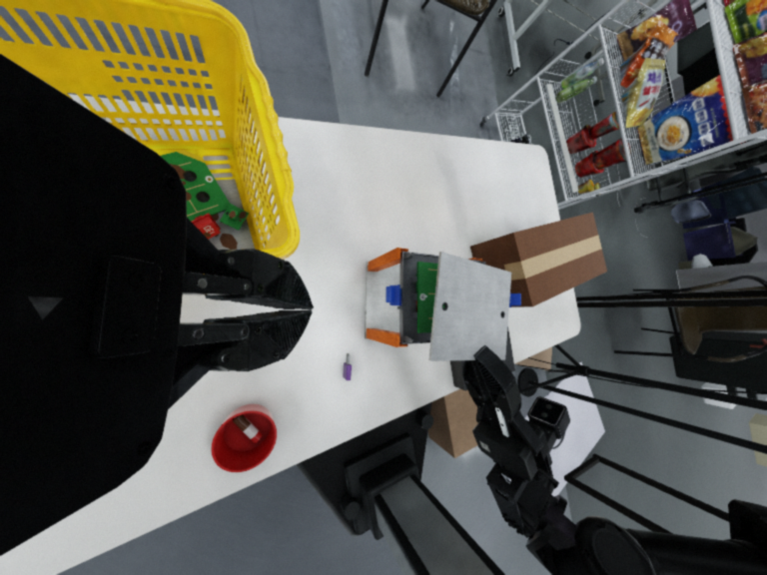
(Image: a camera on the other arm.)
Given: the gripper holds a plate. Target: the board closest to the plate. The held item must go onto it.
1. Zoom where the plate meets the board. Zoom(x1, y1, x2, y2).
zoom(370, 200, 560, 390)
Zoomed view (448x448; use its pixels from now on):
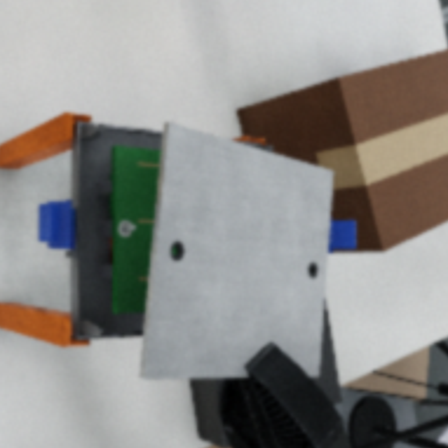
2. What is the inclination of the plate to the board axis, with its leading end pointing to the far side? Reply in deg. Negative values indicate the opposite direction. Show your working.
Leading end at [245, 261]
10 mm back along its center line: [260, 262]
If it were straight, that would be at [259, 261]
The difference has a component of 1.6 px to the far side
At about 1.37 px/mm, that's 1.6 / 1.37 = 1.2 mm
Its back end leans asin(1.2 / 10) = 7° that way, so its leading end points to the near side
So: -7
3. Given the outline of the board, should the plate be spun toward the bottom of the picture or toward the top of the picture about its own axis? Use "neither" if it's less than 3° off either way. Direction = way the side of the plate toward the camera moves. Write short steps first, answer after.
Across its leading end, its midline runs from [236, 376] to [254, 149]
Matched to the board, that would run from [243, 375] to [247, 148]
So it's rolled about 5° toward the top of the picture
So: down
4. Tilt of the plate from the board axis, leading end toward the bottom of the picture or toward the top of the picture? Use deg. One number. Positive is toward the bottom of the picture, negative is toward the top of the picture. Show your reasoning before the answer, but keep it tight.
Leading end at [245, 261]
10 mm back along its center line: [260, 262]
If it were straight, that would be at [259, 261]
The difference has a component of 1.2 px toward the bottom of the picture
At about 1.85 px/mm, that's 1.2 / 1.85 = 0.6 mm
Its back end leans asin(0.6 / 10) = 3° that way, so its leading end points toward the top of the picture
So: -3
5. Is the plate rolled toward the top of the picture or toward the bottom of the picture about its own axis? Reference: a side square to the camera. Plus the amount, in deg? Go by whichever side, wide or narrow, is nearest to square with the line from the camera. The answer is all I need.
up, 2°
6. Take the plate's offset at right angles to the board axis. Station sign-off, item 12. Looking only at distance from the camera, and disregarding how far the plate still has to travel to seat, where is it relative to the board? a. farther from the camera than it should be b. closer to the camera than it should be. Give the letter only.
b
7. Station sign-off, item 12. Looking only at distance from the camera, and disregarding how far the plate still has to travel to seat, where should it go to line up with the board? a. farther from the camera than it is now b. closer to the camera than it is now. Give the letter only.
a
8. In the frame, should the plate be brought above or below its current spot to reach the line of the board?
Above
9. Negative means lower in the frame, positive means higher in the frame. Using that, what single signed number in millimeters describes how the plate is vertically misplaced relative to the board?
-18.7 mm
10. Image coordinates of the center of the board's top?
[200, 231]
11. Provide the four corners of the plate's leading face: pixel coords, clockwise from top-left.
[163, 122], [328, 171], [313, 375], [138, 377]
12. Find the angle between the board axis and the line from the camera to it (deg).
41°
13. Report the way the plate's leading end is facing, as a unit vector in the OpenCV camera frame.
[-0.52, 0.01, 0.86]
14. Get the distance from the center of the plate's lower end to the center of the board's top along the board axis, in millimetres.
45.6 mm
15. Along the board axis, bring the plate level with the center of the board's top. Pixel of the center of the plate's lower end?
[191, 260]
